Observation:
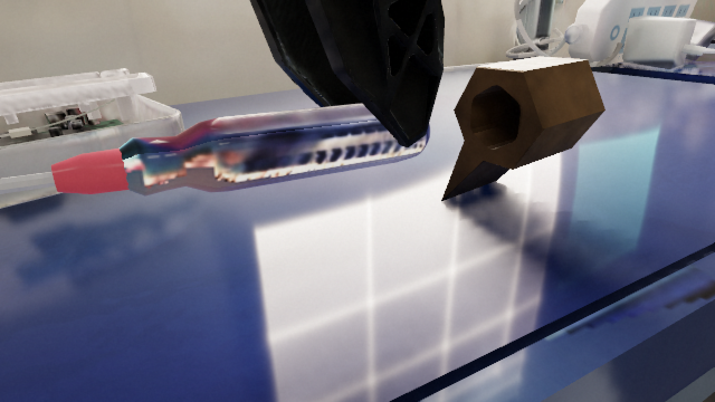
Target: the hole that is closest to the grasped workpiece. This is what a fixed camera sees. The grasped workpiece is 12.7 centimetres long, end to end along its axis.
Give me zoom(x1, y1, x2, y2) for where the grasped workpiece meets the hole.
zoom(130, 0, 530, 400)
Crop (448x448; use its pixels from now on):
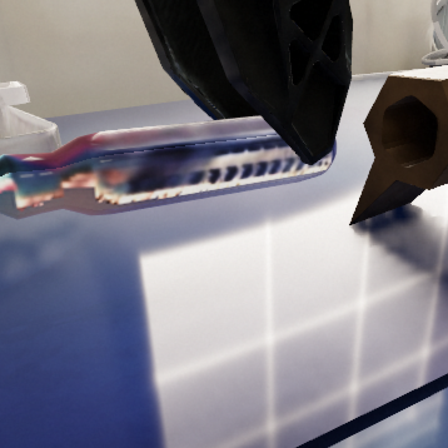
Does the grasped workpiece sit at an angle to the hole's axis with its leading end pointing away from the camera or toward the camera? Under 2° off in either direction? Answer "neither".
neither
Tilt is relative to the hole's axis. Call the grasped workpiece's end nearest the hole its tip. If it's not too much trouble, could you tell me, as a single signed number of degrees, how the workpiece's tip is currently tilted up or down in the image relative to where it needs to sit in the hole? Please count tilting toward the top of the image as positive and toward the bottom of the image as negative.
-4°
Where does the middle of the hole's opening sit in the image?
x=407, y=132
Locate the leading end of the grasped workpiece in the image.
x=322, y=144
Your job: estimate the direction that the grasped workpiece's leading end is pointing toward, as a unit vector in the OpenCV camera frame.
[0.83, -0.20, 0.52]
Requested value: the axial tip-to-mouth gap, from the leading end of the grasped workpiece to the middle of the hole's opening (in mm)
33.7 mm
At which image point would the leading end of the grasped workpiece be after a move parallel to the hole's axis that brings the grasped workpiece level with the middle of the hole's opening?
x=406, y=123
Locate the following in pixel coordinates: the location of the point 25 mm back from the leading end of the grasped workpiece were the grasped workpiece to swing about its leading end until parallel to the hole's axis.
x=244, y=163
